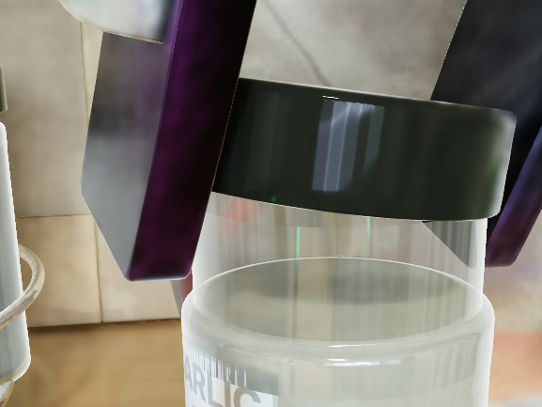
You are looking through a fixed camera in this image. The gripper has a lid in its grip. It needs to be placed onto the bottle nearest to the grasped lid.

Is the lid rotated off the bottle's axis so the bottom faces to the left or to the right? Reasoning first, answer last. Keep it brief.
Bottom at [322, 184]
10 mm back along its center line: [333, 107]
If it were straight, that would be at [322, 107]
The difference has a component of 10.5 px to the right
At about 7.85 px/mm, that's 10.5 / 7.85 = 1.3 mm
Its top leans asin(1.3 / 10) = 7° that way, so its bottom points to the left
Final answer: Left
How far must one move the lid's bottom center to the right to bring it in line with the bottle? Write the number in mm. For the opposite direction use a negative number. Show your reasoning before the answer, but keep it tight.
Bottom at [322, 184], bottle at [335, 293]
Gap along the axis ≈ 15.7 mm
Pushed straight on, it lands at [322, 298]
Its miss has a component of 13.4 px to the left
Scale that way ≈ 7.27 px/mm
Offset = 13.4 / 7.27 = 1.8 mm
Final answer: 1.8
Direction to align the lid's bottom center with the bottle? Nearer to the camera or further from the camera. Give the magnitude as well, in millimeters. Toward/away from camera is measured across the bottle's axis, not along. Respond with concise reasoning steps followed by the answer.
Bottom at [322, 184], bottle at [335, 293]
Gap along the axis ≈ 15.7 mm
Pushed straight on, it lands at [322, 298]
Its miss has a component of 5.8 px nearer to the camera
Scale that way ≈ 2.25 px/mm
Offset = 5.8 / 2.25 = 2.6 mm
Final answer: 2.6 mm further
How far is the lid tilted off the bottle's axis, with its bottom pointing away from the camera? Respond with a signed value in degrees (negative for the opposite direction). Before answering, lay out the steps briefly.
If it were straight, the lid would be seen about 80° from end-on
It's seen about 83° from end-on
Its top leans 83 - 80 = 3° further from the camera, so its bottom points nearer to the camera
Final answer: -3
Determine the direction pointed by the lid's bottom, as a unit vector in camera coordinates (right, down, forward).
[-0.12, 0.96, 0.24]
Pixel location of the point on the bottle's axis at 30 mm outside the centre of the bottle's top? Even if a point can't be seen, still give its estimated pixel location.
[337, 71]
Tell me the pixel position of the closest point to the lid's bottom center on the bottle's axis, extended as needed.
[336, 181]
